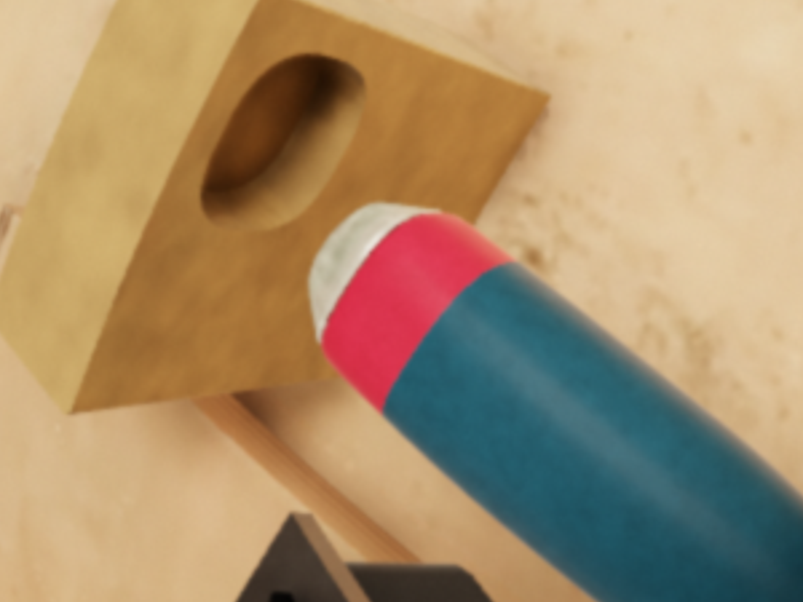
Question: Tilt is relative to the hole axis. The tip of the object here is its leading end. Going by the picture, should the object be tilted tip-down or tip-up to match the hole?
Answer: tip-down
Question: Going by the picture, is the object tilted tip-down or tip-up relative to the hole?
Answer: tip-up
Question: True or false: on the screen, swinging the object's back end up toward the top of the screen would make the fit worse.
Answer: False
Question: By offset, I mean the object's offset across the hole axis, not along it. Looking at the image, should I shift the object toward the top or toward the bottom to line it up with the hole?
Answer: Shift it toward the top of the image.
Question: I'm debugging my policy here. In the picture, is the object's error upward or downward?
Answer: Downward
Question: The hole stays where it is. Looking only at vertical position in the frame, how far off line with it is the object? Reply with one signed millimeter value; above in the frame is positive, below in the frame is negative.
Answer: -6.2 mm
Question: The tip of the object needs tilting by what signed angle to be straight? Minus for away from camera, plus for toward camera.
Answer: -8.8°
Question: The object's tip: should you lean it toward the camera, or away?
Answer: away
